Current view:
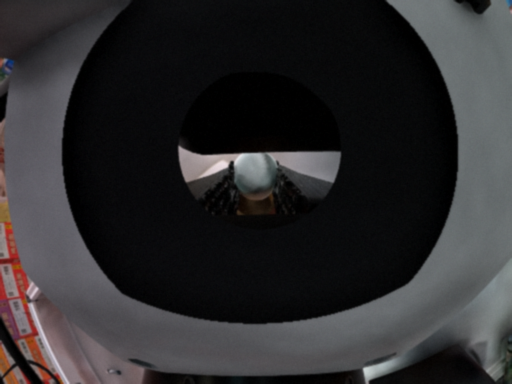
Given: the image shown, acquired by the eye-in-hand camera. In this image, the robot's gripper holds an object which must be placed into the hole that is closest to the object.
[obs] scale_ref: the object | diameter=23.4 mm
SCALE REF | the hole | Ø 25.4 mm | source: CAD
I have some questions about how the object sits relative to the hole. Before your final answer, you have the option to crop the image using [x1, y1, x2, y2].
[200, 120, 330, 250]
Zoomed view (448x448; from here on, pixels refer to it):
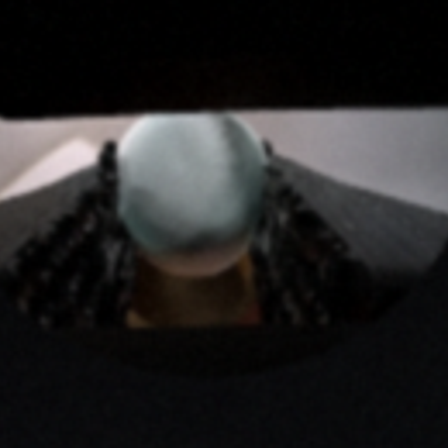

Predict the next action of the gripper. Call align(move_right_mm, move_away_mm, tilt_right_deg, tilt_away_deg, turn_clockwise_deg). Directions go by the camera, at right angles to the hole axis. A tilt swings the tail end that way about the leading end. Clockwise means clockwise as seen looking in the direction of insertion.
align(-2.5, -6.2, 1, 14, 0)
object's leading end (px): (193, 211)
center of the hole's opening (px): (182, 265)
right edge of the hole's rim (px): (250, 261)
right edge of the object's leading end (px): (259, 207)
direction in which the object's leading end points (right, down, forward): [0.02, 0.17, 0.99]
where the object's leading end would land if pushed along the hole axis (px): (193, 233)
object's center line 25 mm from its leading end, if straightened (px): (190, 138)
